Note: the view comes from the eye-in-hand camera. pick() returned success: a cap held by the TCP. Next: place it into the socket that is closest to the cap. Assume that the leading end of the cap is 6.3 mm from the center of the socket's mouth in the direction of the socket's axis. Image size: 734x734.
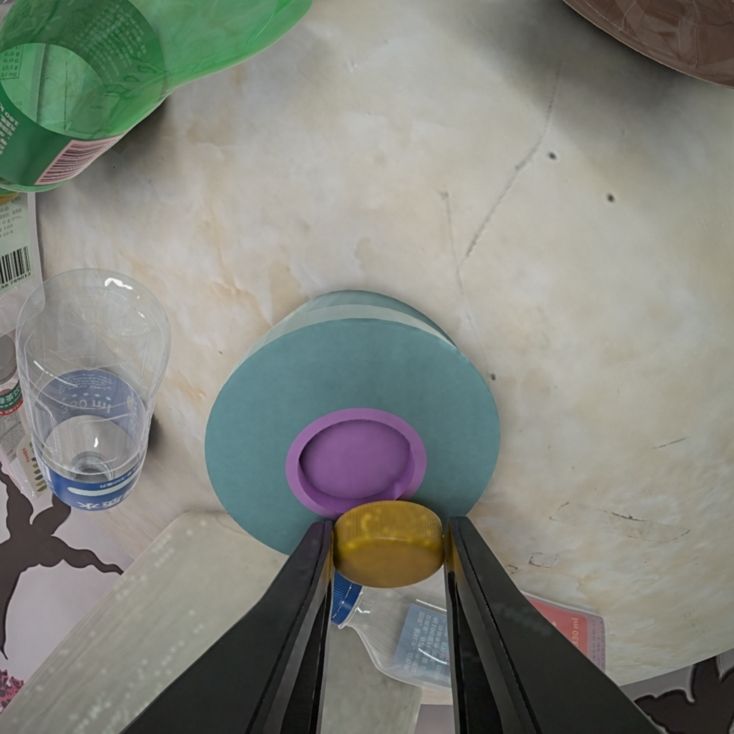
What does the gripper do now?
Tilt the cap's rear end 8° right and 9° toward the camera, pivoting on its leading end. Move the cap 4.9 mm left and 18.8 mm toward the camera. Then slide it straight in.
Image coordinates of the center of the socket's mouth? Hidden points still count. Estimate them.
(357, 470)
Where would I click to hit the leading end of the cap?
(387, 532)
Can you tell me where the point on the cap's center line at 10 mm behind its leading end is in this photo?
(389, 563)
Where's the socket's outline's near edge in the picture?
(346, 420)
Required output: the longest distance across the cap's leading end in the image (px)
108
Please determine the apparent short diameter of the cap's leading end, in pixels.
59
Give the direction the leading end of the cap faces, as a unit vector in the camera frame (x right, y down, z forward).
[0.00, -0.51, 0.86]
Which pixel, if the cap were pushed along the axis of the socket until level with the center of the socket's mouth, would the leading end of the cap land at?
(384, 517)
